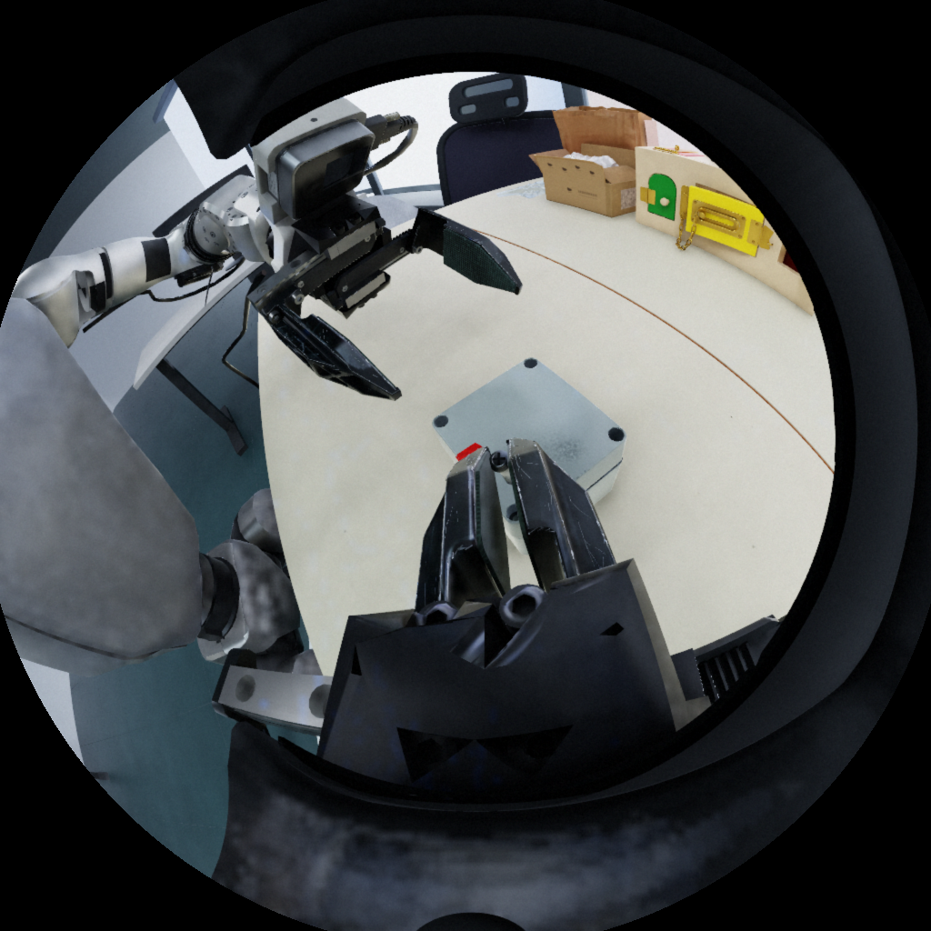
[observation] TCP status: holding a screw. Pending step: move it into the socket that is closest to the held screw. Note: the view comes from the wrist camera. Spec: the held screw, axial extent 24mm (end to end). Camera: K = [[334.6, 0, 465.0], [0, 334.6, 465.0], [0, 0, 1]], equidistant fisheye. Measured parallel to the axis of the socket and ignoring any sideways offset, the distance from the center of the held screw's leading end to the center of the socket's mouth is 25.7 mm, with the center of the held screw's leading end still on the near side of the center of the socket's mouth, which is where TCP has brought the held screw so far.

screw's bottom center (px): (511, 480)
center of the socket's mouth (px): (515, 511)
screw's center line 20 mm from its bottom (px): (501, 463)
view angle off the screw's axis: 19 deg
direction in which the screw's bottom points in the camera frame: [0.30, 0.32, 0.90]
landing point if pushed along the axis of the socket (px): (518, 506)

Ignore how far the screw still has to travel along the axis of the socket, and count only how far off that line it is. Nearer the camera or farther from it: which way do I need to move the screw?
Nearer the camera.

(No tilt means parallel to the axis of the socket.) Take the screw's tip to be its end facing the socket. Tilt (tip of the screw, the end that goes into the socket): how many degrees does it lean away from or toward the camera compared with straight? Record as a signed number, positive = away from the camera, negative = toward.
9°

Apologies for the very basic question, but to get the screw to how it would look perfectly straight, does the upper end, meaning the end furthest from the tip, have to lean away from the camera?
Yes

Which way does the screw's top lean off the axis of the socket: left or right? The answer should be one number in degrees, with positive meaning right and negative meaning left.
-5

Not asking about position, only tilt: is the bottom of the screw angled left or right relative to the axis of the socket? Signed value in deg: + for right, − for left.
5

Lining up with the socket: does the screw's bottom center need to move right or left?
left
